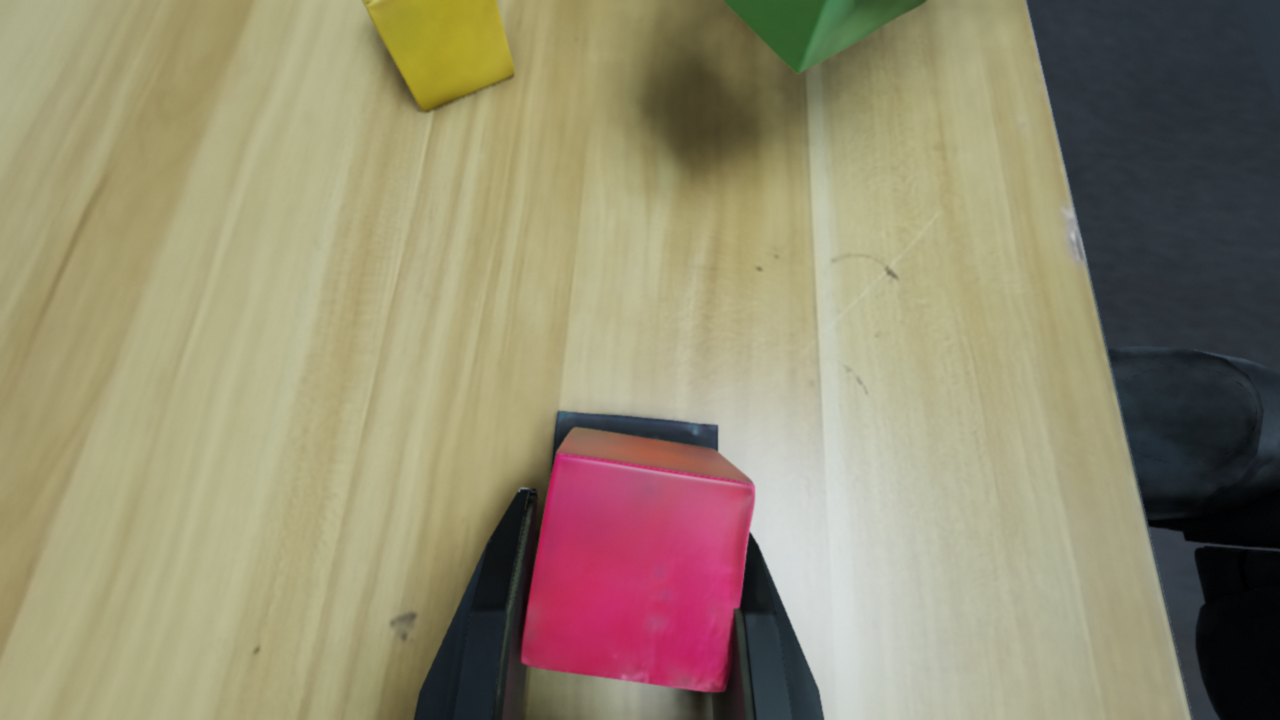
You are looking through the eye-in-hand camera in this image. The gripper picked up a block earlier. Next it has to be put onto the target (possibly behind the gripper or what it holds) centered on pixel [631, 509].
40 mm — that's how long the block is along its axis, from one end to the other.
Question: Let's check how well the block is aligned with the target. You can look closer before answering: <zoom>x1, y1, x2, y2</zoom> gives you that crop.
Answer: <zoom>450, 370, 800, 720</zoom>
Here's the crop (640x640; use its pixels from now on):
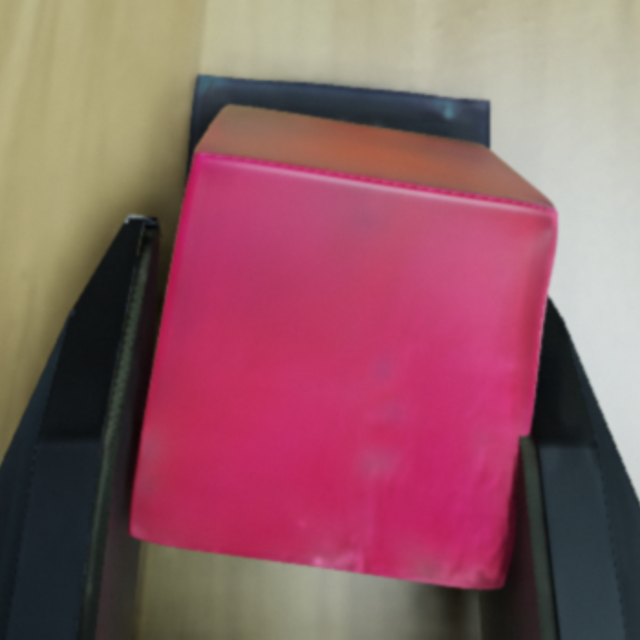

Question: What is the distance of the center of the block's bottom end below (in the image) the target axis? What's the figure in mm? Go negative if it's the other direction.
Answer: 0

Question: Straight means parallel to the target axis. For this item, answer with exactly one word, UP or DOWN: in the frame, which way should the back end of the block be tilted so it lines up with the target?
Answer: UP

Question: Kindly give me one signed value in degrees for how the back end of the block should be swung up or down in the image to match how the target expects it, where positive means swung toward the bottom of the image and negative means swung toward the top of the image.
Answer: -14°

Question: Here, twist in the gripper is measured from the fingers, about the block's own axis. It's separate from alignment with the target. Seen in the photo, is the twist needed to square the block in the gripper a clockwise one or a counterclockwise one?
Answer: It's a counterclockwise twist.

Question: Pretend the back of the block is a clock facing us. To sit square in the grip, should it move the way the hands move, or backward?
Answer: It should move backward, 6°.

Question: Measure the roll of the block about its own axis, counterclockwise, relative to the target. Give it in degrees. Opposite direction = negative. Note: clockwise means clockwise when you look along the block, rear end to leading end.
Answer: -6

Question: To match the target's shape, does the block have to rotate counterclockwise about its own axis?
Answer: yes

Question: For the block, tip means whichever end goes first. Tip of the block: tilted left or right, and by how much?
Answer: Left by 2°

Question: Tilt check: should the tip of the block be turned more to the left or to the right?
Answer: right

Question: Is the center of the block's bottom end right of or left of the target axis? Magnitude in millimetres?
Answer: 0 mm

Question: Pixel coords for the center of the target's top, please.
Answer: (332, 255)

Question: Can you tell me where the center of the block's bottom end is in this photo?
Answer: (335, 256)

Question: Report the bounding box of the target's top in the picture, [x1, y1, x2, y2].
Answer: [153, 73, 492, 461]

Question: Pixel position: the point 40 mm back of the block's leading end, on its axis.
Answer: (353, 369)

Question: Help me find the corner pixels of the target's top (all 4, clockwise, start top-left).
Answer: (193, 73), (492, 91), (488, 461), (153, 441)

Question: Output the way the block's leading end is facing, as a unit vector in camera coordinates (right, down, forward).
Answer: [-0.06, 0.04, 1.00]

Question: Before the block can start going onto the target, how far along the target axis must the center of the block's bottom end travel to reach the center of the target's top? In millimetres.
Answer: Unclear when looking along the axis: about 3 to 18 mm. A side view would settle it.

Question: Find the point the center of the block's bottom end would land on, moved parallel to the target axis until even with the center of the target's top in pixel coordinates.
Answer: (335, 255)
